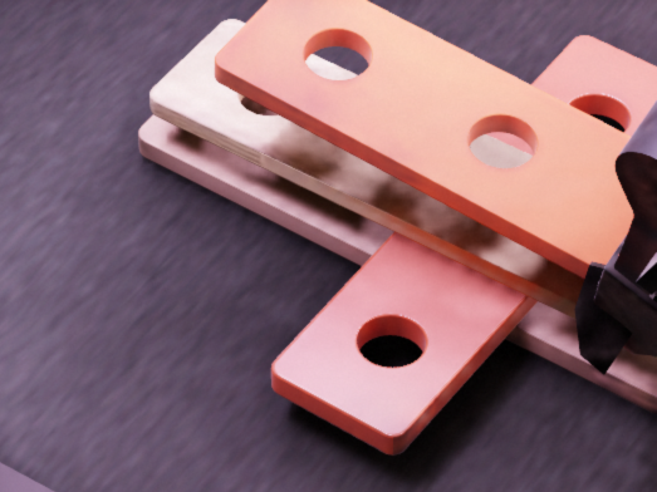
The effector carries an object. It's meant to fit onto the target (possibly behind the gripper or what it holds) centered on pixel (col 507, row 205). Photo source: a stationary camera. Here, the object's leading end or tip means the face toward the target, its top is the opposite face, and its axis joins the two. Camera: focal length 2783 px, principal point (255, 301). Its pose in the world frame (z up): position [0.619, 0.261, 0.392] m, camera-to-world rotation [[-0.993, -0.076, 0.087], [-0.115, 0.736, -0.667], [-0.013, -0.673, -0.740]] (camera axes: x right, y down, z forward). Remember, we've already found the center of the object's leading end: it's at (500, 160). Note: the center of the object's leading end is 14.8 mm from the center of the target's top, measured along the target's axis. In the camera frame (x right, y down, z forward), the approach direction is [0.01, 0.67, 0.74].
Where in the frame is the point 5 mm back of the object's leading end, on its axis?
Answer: (503, 143)
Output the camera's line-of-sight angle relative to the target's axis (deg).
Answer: 44°
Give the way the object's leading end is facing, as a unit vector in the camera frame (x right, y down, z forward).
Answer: [-0.02, 0.60, 0.80]
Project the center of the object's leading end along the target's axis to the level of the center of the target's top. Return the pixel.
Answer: (496, 217)
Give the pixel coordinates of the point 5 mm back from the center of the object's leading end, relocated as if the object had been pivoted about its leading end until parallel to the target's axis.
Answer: (502, 141)
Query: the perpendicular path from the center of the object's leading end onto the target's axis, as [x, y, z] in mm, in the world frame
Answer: [-1.9, -3.2, 0.0]
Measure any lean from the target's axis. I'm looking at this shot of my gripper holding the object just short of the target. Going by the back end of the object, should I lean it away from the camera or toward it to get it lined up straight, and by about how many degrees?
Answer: Away from the camera, 5°
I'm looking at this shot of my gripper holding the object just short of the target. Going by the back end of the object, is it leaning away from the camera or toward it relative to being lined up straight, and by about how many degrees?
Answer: Toward the camera, 5°
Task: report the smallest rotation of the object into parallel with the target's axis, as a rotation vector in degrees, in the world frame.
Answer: [5, 2, 0]
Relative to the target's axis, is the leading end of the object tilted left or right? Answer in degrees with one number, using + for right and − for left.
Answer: -2
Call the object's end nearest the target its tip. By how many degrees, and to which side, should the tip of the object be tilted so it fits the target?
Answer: 2° to the right
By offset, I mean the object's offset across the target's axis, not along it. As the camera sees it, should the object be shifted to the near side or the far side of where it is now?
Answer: the far side
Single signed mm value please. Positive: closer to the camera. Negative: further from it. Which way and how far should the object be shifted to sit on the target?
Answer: -3.2
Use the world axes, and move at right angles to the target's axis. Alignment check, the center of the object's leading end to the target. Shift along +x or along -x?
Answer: -x
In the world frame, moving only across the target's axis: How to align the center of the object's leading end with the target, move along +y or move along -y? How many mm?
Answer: -y, 3.2 mm
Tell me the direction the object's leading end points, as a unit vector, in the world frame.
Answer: [0.04, -0.09, -0.99]
